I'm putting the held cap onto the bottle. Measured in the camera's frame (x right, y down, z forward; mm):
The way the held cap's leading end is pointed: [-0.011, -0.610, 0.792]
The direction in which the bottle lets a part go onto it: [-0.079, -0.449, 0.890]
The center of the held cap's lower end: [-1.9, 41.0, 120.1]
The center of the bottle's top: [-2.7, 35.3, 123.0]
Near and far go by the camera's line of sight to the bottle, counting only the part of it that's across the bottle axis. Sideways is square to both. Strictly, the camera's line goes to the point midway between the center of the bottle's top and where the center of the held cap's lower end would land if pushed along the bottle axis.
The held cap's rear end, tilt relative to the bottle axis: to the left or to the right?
Left

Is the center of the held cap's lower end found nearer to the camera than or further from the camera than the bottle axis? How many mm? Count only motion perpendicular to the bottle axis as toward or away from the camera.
Further, 3.8 mm

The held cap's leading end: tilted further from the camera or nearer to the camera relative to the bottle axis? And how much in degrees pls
Nearer, 11°
